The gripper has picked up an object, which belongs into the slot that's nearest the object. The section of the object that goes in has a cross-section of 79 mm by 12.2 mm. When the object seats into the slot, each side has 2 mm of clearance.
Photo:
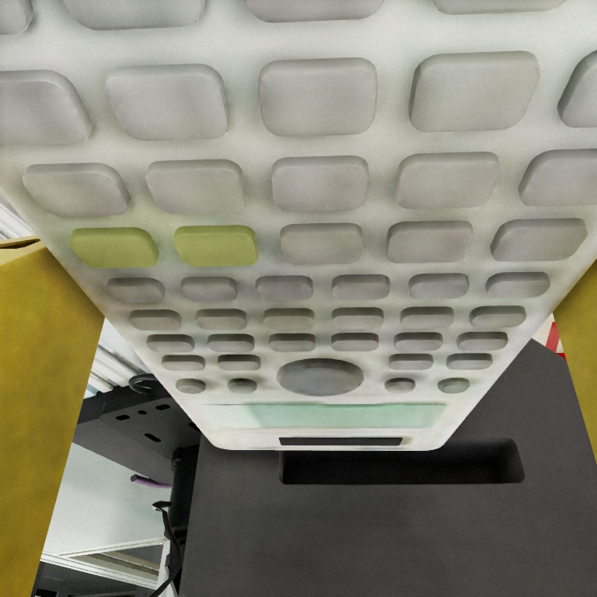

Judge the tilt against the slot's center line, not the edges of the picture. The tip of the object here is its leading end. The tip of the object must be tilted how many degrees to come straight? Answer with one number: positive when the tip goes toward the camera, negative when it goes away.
+9.3°
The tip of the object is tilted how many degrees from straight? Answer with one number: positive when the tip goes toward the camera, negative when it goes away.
-9.3°
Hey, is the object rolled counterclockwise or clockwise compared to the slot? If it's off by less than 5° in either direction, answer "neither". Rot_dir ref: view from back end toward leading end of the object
neither
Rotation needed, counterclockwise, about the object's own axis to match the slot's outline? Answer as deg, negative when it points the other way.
1.0
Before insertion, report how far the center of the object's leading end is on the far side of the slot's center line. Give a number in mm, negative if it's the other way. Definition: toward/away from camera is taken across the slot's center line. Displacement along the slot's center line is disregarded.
3.1
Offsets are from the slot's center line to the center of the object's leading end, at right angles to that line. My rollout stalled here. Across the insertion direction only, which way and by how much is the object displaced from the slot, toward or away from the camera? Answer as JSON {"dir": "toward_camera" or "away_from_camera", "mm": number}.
{"dir": "away_from_camera", "mm": 3.1}
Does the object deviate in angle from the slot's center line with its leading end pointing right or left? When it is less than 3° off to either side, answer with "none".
none
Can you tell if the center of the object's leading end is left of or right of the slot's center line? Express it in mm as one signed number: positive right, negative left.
-26.1
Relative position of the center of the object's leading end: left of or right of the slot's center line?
left
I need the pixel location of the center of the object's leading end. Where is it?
(326, 434)
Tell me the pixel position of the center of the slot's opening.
(398, 460)
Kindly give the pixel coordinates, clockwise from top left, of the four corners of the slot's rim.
(279, 439), (514, 437), (527, 483), (278, 485)
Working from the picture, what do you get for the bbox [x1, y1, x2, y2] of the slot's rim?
[278, 437, 527, 485]
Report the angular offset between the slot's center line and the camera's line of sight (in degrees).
22.8
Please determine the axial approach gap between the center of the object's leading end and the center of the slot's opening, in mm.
2.0
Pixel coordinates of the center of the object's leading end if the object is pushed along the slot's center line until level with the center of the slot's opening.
(326, 437)
